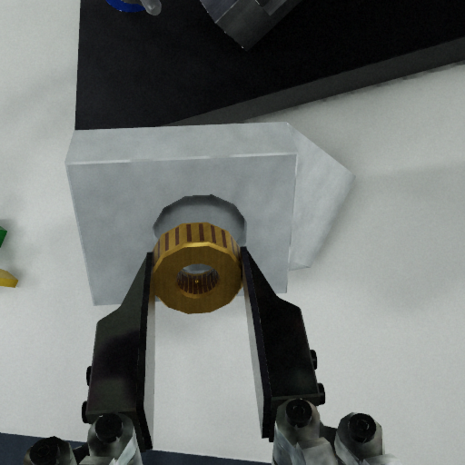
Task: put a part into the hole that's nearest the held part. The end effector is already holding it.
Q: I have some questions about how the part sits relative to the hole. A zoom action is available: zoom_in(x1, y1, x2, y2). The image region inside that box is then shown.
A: zoom_in(90, 140, 290, 340)
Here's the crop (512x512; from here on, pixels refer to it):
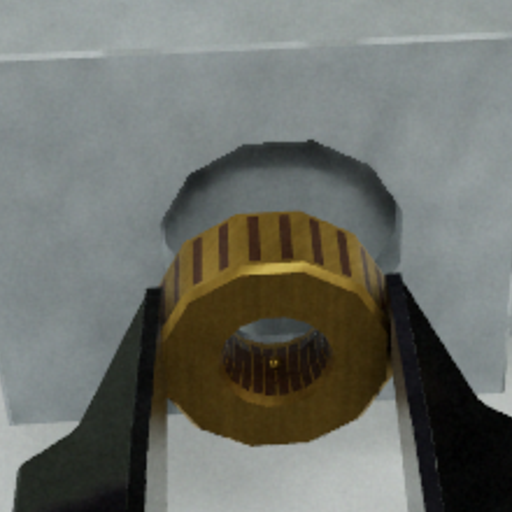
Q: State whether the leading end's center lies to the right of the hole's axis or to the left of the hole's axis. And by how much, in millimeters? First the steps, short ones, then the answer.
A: Leading end at [272, 301], hole at [282, 243]
Gap along the axis ≈ 18.9 mm
Pushed straight in, it lands at [265, 213]
Its miss has a component of 14.7 px to the left
Scale that way ≈ 7.31 px/mm
Offset = 14.7 / 7.31 = 2.0 mm
Final answer: Left, 2.0 mm
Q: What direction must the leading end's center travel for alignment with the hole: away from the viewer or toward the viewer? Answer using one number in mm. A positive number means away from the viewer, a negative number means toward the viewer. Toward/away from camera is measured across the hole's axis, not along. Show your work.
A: Leading end at [272, 301], hole at [282, 243]
Gap along the axis ≈ 18.9 mm
Pushed straight in, it lands at [265, 213]
Its miss has a component of 30.7 px toward the viewer
Scale that way ≈ 5.89 px/mm
Offset = 30.7 / 5.89 = 5.2 mm
Final answer: 5.2
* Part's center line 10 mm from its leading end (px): [275, 352]
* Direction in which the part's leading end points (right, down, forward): [-0.09, -0.57, 0.81]
